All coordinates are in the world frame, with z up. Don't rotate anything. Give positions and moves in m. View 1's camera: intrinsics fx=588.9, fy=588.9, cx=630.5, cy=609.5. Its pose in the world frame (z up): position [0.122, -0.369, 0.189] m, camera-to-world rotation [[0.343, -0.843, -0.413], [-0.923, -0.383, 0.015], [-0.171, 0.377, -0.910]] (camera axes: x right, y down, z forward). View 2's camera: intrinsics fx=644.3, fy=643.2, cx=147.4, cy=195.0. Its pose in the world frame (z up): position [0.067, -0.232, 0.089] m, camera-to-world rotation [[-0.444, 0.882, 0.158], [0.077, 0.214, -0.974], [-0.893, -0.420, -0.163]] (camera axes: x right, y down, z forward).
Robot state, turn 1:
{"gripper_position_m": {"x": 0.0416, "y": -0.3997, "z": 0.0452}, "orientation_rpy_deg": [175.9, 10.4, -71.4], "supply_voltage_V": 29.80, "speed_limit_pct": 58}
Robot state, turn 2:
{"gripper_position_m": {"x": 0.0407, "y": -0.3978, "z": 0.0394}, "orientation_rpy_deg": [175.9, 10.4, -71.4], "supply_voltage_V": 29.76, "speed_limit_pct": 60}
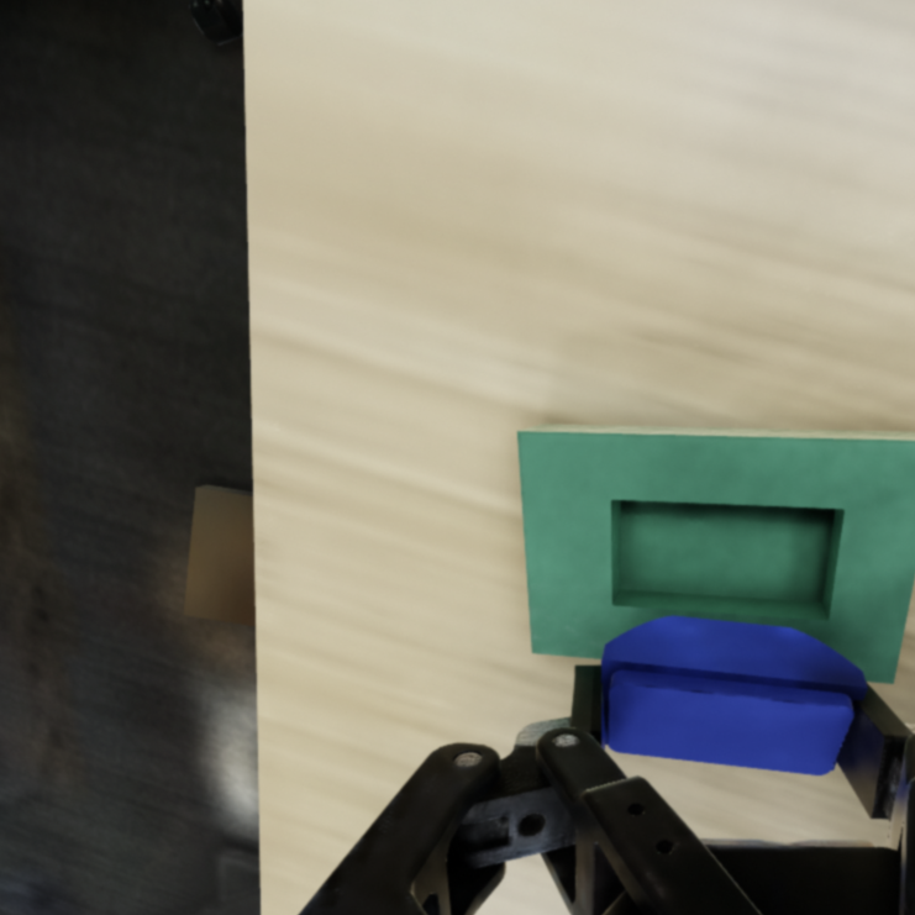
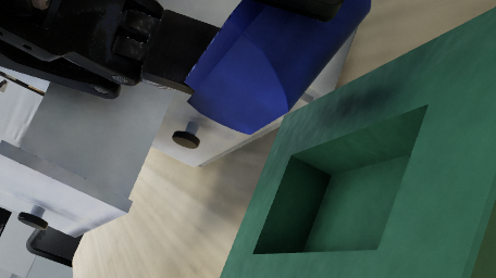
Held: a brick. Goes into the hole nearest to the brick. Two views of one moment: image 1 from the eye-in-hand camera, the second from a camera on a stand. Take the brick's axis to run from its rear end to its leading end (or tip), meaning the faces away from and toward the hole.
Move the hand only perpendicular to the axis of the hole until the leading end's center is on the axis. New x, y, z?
{"x": 0.0644, "y": -0.3863, "z": 0.0394}
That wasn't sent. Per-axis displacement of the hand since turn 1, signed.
{"x": -0.0009, "y": 0.0019, "z": -0.0058}
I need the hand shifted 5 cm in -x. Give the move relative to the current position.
{"x": -0.0500, "y": 0.0000, "z": 0.0000}
